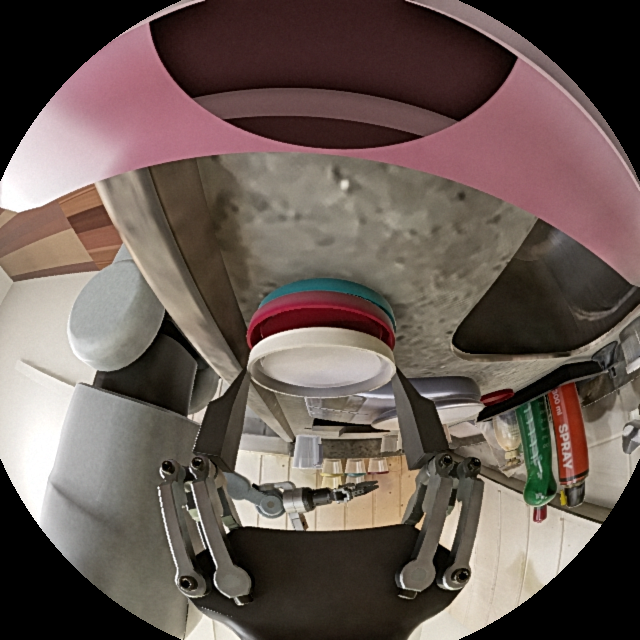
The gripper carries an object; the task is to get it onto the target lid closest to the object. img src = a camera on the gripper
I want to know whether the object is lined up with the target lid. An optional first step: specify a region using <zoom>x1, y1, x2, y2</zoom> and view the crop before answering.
<zoom>160, 160, 440, 440</zoom>
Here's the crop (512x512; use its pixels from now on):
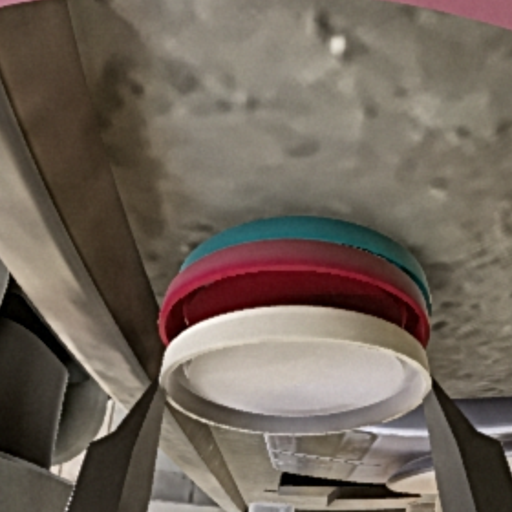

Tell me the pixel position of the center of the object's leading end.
(295, 373)

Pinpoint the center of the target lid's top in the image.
(294, 347)

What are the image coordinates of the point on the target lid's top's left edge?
(161, 341)

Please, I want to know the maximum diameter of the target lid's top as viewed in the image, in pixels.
271 px

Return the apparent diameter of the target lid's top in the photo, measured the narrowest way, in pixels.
128 px

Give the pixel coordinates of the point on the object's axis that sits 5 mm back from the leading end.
(295, 388)

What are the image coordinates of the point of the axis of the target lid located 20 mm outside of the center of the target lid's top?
(292, 410)

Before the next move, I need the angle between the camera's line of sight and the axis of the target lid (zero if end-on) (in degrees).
63.8 degrees

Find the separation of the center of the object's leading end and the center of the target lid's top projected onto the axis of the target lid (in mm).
5.4 mm

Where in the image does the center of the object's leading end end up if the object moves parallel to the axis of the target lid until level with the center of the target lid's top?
(295, 357)

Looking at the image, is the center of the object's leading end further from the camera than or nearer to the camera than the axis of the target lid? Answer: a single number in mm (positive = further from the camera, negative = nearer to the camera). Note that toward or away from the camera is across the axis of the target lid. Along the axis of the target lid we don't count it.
7.6

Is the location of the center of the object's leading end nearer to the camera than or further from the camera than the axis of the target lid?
Further

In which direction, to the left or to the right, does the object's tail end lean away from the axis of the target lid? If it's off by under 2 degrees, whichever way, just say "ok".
ok

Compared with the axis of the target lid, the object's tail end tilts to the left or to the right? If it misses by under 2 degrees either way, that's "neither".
neither

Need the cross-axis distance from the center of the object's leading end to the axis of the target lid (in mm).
7.6 mm
